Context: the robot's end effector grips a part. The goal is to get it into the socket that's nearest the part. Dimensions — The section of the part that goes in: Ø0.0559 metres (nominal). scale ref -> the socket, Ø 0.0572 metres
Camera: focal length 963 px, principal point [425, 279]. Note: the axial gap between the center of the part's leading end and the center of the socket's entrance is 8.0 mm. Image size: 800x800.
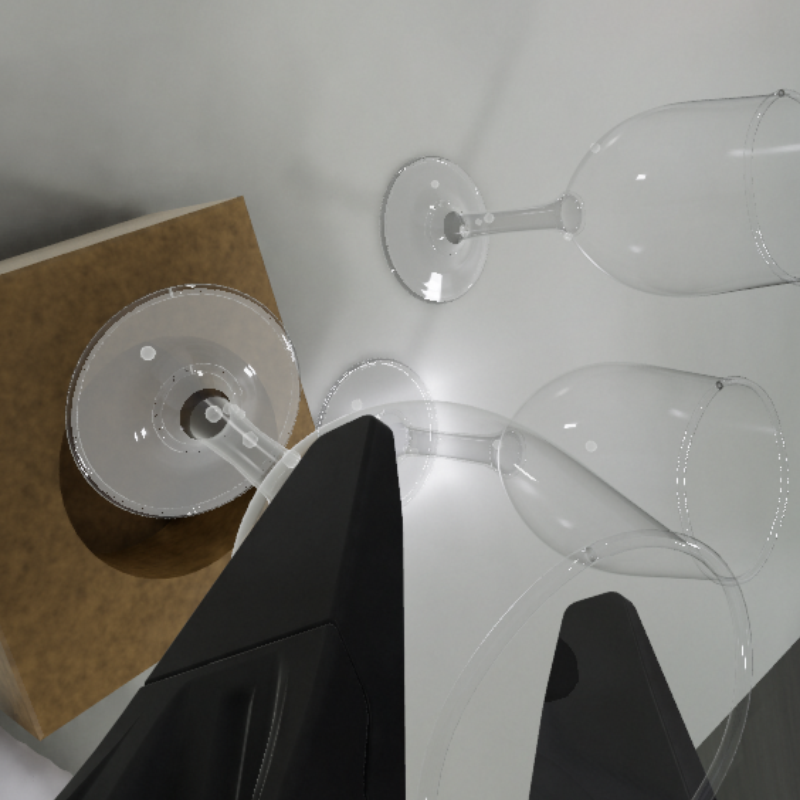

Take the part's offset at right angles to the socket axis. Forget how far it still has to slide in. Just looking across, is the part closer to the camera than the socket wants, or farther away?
closer
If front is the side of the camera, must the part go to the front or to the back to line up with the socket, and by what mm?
To the back, 4 mm.
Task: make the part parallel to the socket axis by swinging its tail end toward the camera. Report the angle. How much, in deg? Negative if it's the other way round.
-7
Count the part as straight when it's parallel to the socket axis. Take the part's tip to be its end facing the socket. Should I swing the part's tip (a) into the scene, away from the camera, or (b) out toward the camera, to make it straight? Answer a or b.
b
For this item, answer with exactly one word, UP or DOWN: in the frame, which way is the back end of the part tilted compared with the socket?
DOWN
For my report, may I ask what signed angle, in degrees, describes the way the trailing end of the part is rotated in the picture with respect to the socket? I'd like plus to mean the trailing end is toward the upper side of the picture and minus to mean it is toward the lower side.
-15°
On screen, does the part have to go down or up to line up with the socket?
Down
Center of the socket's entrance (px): [177, 455]
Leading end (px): [188, 400]
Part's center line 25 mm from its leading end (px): [228, 434]
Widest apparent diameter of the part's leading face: 249 px
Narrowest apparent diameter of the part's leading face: 218 px
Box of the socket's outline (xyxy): [58, 335, 278, 579]
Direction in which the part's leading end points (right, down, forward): [-0.54, -0.18, 0.82]
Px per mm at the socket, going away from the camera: 3.7
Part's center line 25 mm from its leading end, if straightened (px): [247, 406]
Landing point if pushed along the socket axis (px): [172, 398]
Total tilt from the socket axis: 16 degrees
